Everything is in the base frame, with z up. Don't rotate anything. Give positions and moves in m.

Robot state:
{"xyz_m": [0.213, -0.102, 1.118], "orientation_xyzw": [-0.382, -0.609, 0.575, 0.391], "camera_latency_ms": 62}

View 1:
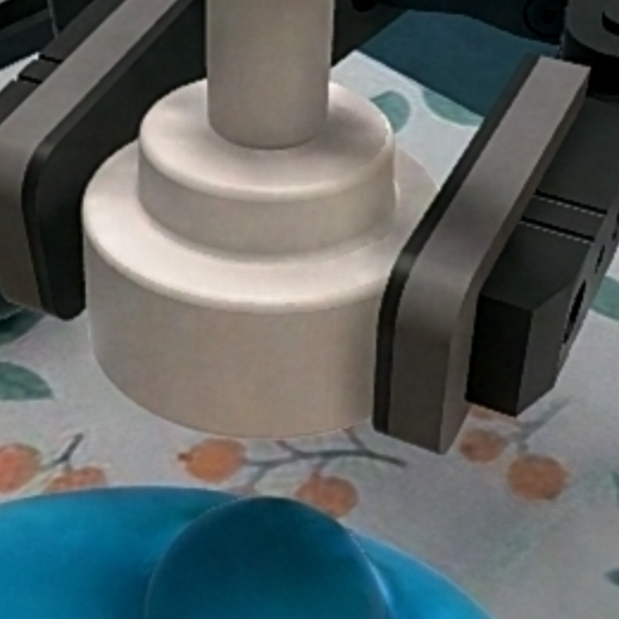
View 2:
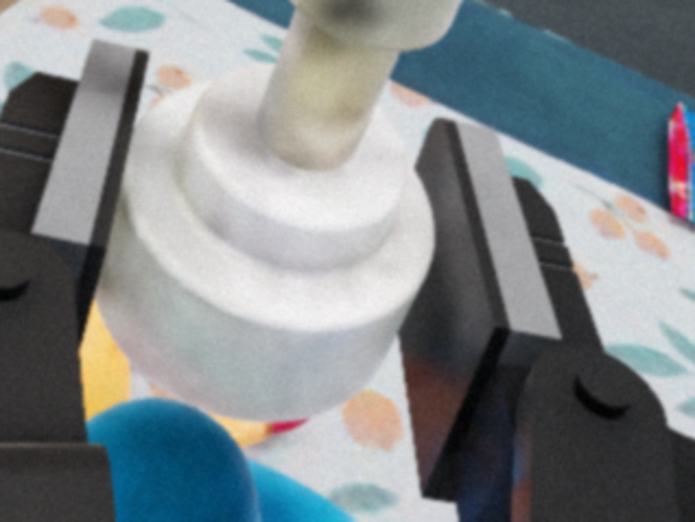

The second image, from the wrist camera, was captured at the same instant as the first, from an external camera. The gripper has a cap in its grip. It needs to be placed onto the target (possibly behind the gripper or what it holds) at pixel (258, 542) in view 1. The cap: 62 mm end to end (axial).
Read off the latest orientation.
[-0.382, -0.609, 0.575, 0.391]

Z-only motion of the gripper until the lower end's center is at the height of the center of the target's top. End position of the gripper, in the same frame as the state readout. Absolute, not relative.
[0.213, -0.102, 1.087]

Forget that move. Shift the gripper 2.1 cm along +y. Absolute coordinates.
[0.213, -0.081, 1.118]
